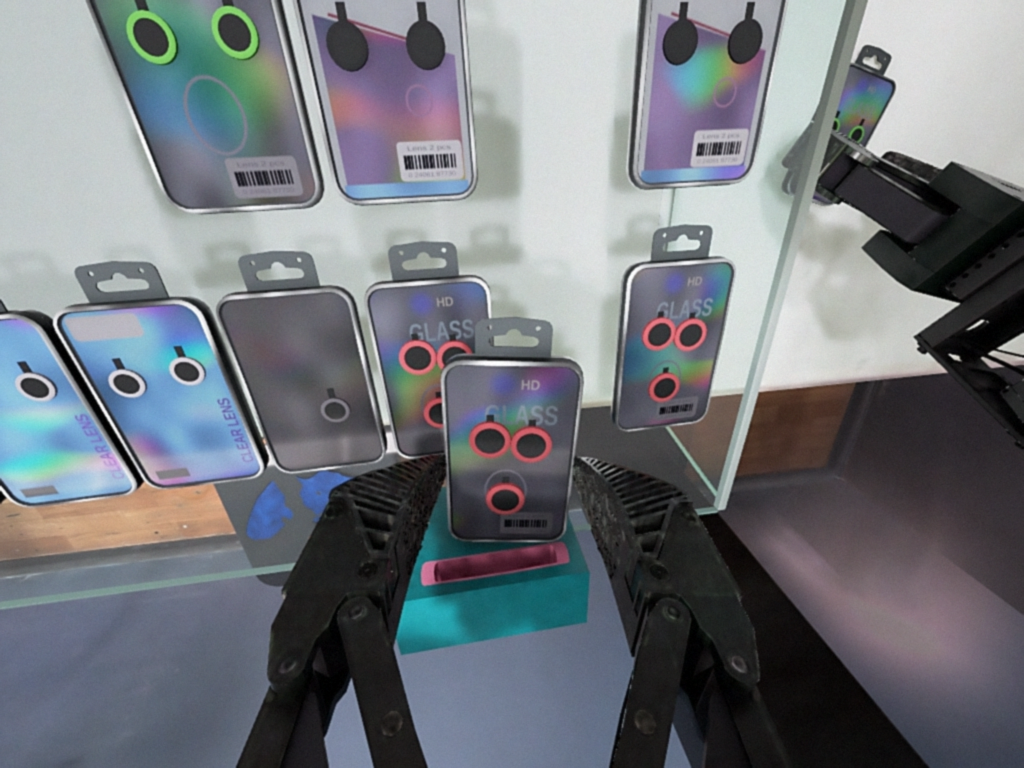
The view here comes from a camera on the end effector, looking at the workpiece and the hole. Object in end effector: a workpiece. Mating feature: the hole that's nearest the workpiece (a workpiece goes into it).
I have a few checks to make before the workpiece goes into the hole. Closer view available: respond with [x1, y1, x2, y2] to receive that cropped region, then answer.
[310, 290, 750, 730]
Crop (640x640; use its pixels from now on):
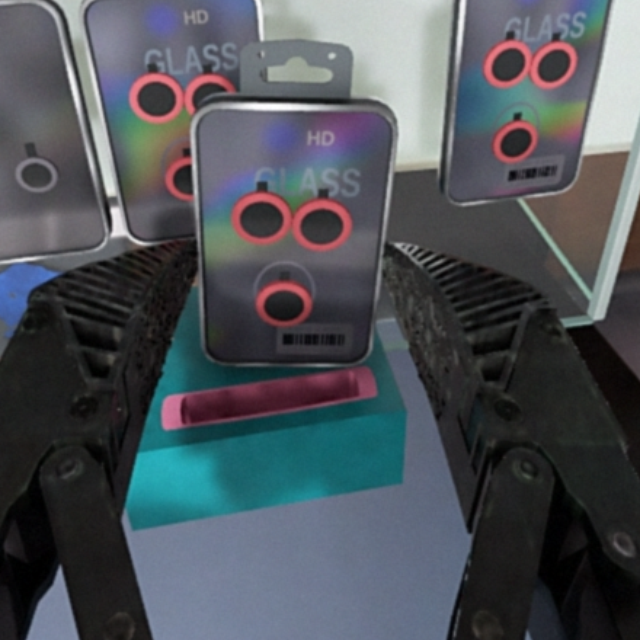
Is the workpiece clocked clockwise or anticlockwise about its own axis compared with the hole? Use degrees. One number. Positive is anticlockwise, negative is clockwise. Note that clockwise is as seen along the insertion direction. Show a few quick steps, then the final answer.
Across its leading end, its midline runs from (215, 357) to (357, 358)
Matched to the hole, that would run from (214, 364) to (355, 352)
So it's rolled about 7° clockwise
Final answer: -7
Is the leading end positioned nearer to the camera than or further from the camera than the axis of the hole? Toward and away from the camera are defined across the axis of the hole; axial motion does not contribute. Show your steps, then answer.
Leading end at (286, 358), hole at (270, 397)
Gap along the axis ≈ 5.4 mm
Pushed straight in, it lands at (287, 369)
Its miss has a component of 25.3 px further from the camera
Scale that way ≈ 2.54 px/mm
Offset = 25.3 / 2.54 = 10.0 mm
Final answer: further
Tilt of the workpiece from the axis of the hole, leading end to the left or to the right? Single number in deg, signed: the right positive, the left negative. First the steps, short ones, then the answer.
Leading end at (286, 358)
50 mm back along its center line: (291, 232)
If it were straight, that would be at (277, 235)
The difference has a component of 13.5 px to the right
At about 3.42 px/mm, that's 13.5 / 3.42 = 3.9 mm
Its tail end leans asin(3.9 / 50) = 4° that way, so its leading end points to the left
Final answer: -4
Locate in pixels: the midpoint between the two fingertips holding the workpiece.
(290, 222)
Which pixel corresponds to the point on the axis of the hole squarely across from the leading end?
(269, 385)
